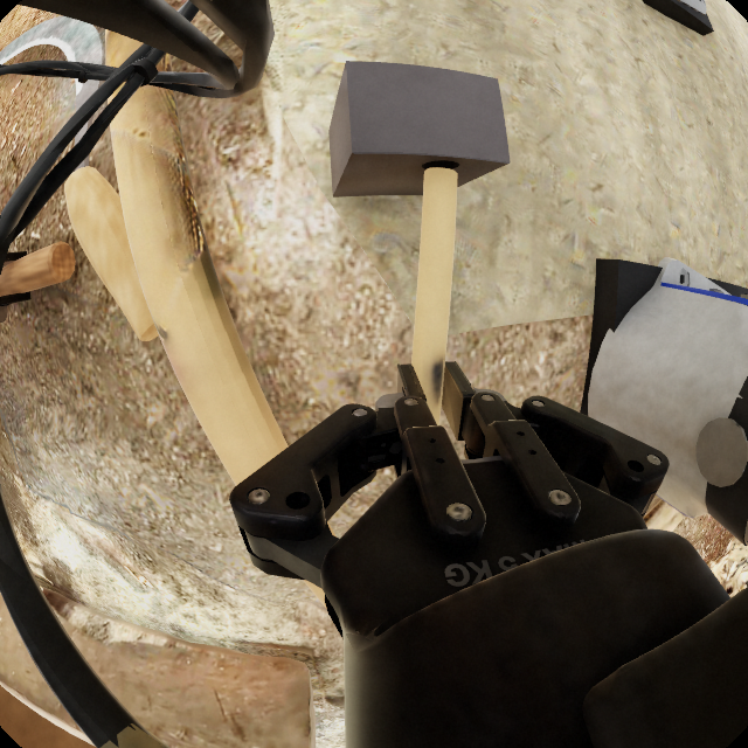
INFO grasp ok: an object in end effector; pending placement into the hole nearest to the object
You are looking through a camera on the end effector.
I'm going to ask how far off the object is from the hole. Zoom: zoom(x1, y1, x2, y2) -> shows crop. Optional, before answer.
zoom(360, 110, 540, 290)
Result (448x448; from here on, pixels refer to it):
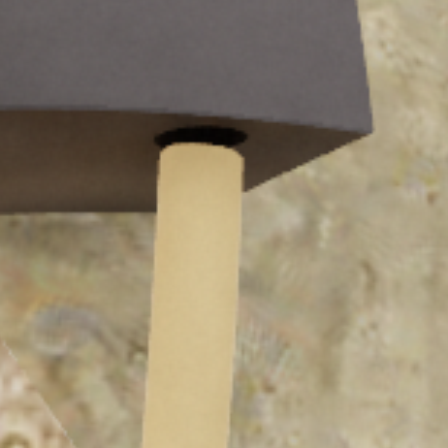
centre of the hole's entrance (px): (200, 138)
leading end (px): (201, 149)
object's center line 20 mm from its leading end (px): (200, 262)
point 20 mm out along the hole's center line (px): (209, 253)
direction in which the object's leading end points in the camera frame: [-0.01, -0.92, -0.39]
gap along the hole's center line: 0.8 mm
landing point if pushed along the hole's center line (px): (200, 144)
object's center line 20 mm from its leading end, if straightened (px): (210, 261)
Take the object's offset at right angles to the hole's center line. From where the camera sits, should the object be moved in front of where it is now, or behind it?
in front
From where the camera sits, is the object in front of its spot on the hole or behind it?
behind
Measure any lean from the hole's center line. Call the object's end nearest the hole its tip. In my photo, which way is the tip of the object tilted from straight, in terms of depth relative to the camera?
Toward the camera
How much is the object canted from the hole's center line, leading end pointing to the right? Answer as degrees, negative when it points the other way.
4.7
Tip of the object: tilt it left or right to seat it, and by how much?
Left by 4.7°
